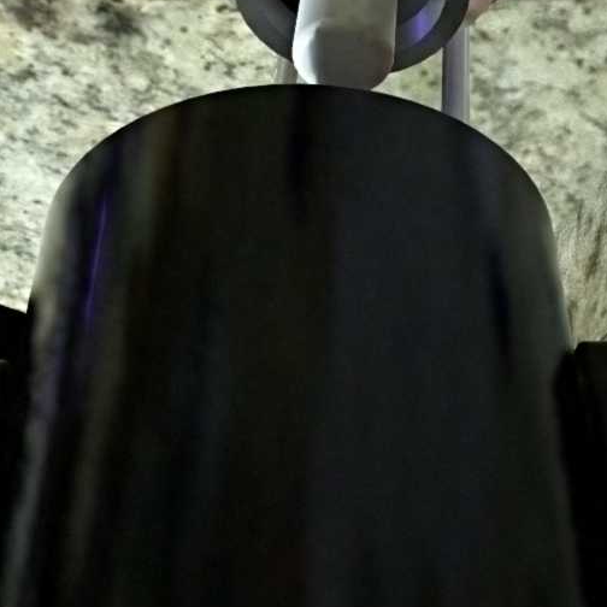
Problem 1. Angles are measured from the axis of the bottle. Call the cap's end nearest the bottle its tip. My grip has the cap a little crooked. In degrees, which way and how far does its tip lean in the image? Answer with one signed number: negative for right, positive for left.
5°
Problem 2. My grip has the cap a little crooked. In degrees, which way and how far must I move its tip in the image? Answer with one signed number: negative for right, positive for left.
-5°
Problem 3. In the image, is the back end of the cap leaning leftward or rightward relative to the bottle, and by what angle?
Rightward, 5°
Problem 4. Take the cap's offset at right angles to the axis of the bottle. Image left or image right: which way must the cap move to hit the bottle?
Image right
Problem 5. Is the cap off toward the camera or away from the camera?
away from the camera
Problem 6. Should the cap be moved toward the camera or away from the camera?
toward the camera
